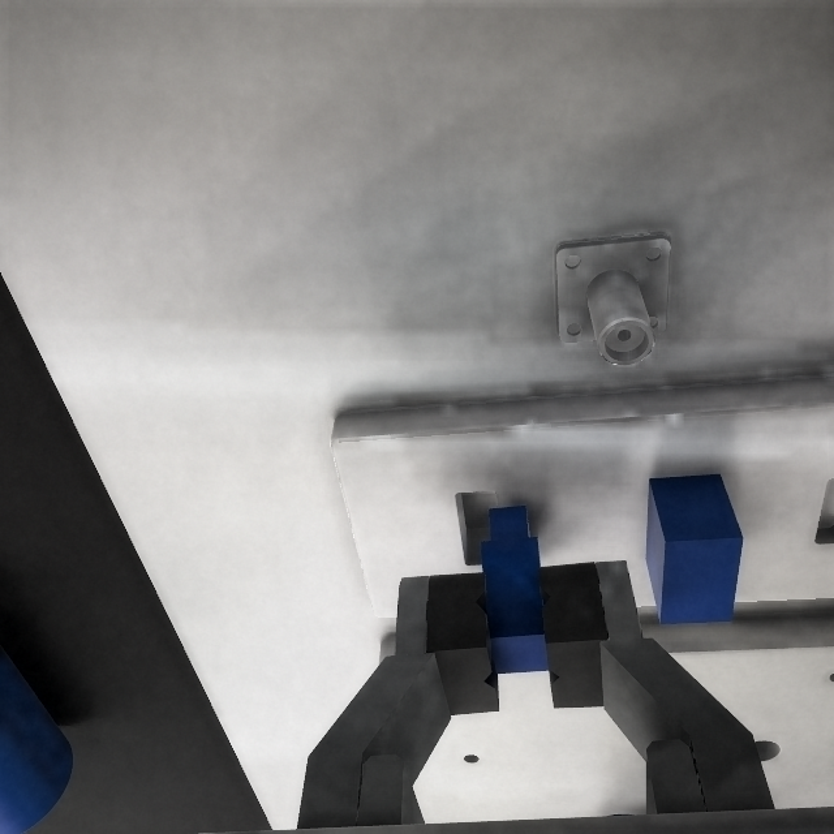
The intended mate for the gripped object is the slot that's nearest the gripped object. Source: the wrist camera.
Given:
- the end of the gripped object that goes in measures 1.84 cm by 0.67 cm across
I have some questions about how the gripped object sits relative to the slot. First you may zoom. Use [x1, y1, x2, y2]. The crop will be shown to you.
[370, 470, 620, 720]
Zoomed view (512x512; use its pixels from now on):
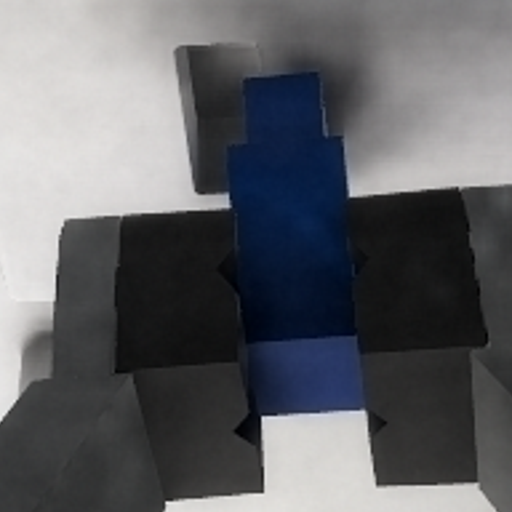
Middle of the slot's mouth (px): (225, 121)
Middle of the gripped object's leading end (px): (291, 146)
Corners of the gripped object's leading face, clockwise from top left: (243, 78), (319, 71), (337, 210), (266, 216)
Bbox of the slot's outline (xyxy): [173, 41, 273, 195]
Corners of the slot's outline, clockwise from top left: (173, 47), (257, 41), (273, 191), (195, 195)
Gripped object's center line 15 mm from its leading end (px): (300, 276)
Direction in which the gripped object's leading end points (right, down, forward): [0.04, -0.61, 0.79]
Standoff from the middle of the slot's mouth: 2.7 mm
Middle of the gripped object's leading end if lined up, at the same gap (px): (225, 142)
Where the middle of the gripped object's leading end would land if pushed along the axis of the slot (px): (290, 125)
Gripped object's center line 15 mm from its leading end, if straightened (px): (298, 275)
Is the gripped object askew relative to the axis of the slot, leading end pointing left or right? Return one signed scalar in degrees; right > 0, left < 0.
-1
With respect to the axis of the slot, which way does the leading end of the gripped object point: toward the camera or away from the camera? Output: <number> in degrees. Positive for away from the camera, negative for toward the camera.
0
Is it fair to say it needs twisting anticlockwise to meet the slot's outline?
No
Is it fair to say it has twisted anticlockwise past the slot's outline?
Yes
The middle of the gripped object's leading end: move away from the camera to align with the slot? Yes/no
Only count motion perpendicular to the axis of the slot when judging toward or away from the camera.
No
